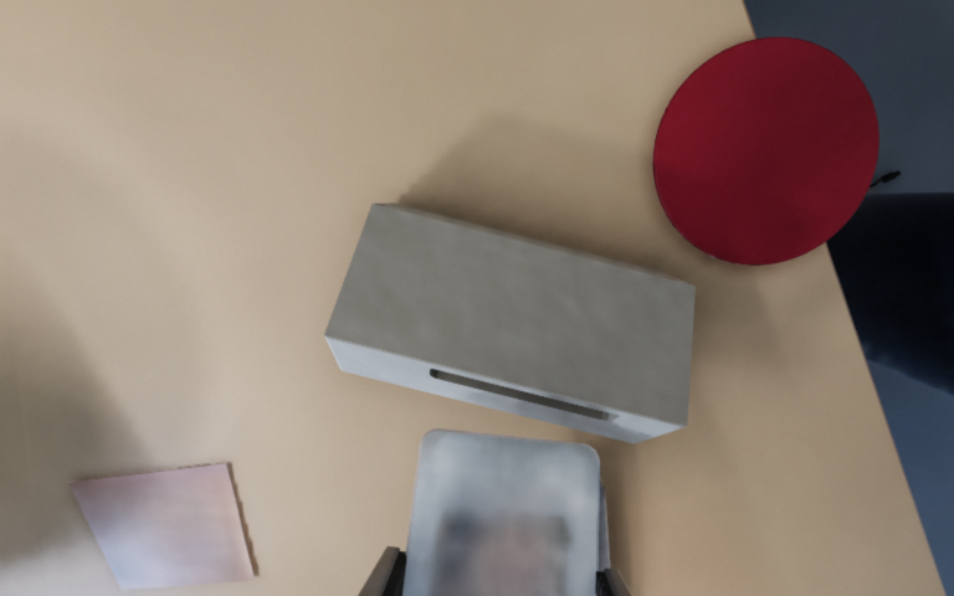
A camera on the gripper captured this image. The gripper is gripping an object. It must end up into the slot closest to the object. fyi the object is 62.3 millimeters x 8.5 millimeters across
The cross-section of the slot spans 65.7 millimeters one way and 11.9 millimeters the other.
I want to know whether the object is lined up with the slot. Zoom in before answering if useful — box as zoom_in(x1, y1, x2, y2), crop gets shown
zoom_in(360, 206, 750, 596)
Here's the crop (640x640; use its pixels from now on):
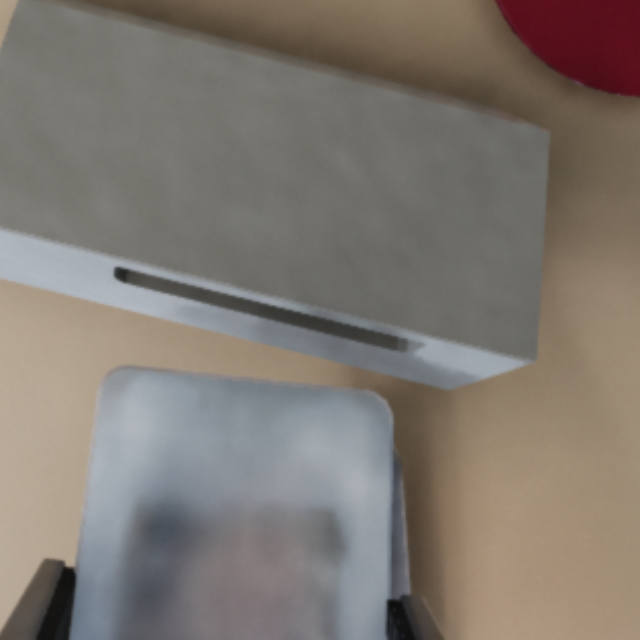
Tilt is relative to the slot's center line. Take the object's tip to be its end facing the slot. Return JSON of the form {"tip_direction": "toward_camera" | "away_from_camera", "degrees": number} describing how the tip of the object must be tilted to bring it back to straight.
{"tip_direction": "away_from_camera", "degrees": 4.8}
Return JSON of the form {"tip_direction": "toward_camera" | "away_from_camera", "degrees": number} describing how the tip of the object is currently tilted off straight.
{"tip_direction": "toward_camera", "degrees": 4.8}
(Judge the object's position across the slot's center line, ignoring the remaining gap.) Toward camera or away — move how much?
11 mm toward the camera.
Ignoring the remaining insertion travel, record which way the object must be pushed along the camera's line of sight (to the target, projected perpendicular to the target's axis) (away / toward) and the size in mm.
Toward, 11 mm
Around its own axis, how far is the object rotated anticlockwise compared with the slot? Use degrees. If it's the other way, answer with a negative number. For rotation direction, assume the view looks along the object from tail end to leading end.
4.8
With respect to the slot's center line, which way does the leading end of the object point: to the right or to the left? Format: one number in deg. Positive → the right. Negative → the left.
-6.8
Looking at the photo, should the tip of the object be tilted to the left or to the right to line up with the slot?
To the right.
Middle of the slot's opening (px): [266, 311]
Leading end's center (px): [246, 378]
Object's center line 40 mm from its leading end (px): [230, 584]
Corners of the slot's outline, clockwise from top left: [114, 265], [428, 344], [408, 354], [113, 280]
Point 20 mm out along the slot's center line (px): [248, 408]
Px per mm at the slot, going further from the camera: 1.2
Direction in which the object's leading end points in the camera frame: [0.10, -0.94, 0.33]
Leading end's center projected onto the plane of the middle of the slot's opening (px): [257, 322]
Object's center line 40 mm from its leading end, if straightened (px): [207, 581]
